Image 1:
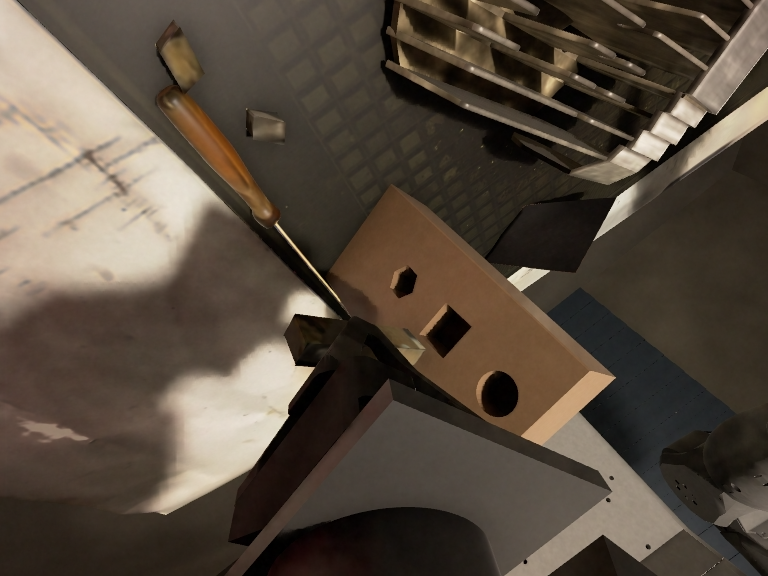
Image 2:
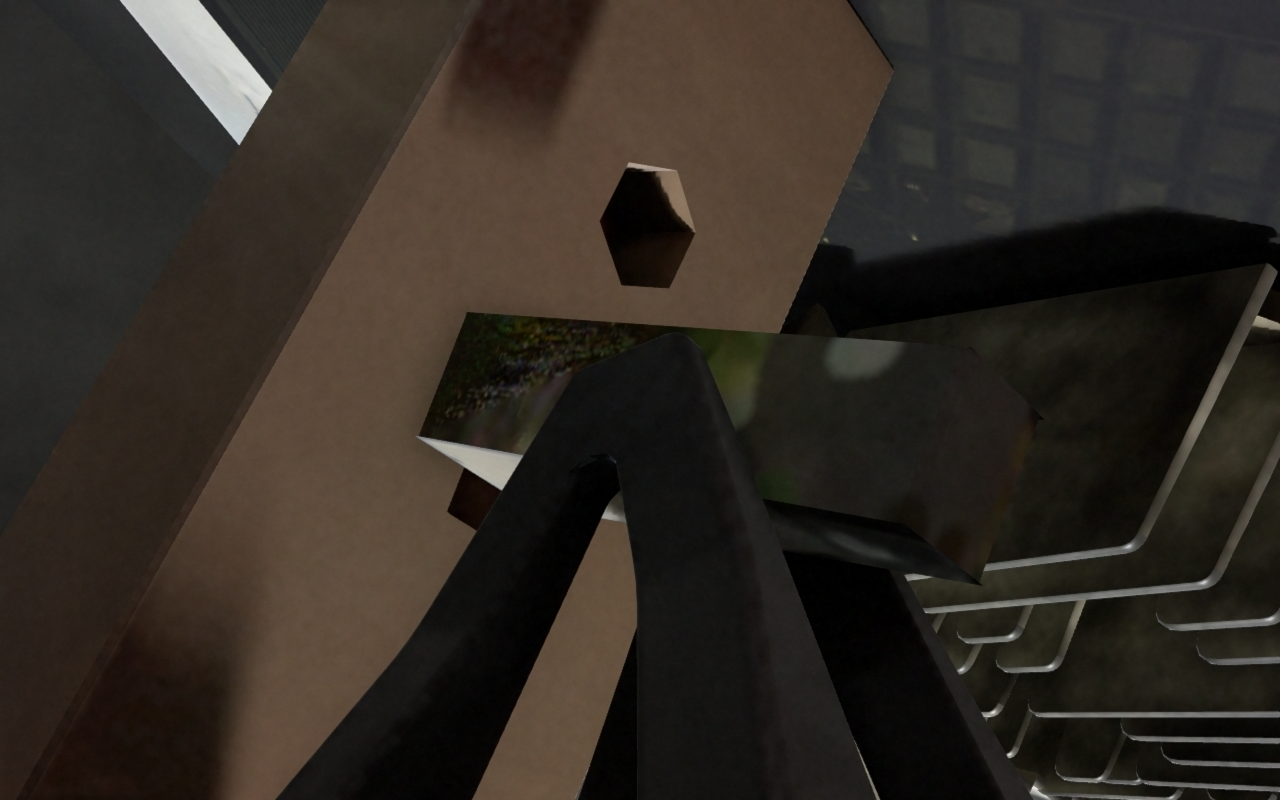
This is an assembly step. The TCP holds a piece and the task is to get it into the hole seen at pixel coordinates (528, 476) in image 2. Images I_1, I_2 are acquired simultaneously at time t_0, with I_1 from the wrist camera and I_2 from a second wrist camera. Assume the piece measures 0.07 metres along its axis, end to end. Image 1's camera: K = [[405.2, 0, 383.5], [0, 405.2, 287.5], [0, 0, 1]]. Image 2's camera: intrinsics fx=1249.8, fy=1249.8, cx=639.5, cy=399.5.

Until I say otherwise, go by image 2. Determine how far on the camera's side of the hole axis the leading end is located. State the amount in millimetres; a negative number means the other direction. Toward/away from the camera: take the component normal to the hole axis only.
17.8
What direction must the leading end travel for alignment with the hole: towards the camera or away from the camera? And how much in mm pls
Away, 17.8 mm
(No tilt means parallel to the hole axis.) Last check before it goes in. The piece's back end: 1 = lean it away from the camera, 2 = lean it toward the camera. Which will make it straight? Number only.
1
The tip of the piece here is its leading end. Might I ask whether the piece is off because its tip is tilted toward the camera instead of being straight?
No
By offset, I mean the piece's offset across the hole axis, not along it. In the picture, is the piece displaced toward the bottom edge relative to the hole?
No
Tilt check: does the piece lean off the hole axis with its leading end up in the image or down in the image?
Down
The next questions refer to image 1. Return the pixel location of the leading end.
[407, 352]
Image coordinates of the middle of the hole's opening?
[444, 330]
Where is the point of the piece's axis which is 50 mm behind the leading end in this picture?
[331, 344]
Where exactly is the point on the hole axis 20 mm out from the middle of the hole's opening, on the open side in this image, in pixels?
[421, 324]
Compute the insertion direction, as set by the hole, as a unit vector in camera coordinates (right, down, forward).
[0.66, 0.23, 0.72]
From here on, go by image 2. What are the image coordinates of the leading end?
[492, 410]
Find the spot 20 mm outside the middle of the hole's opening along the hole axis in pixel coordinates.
[628, 499]
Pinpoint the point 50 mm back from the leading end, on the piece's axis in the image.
[798, 444]
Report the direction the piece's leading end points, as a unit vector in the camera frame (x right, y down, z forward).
[-0.67, -0.06, 0.74]
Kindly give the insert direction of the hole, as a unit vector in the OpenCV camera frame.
[-0.71, -0.11, 0.70]
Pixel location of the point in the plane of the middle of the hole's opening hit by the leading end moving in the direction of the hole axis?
[440, 400]
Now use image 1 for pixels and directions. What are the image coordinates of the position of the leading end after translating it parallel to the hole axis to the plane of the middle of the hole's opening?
[420, 354]
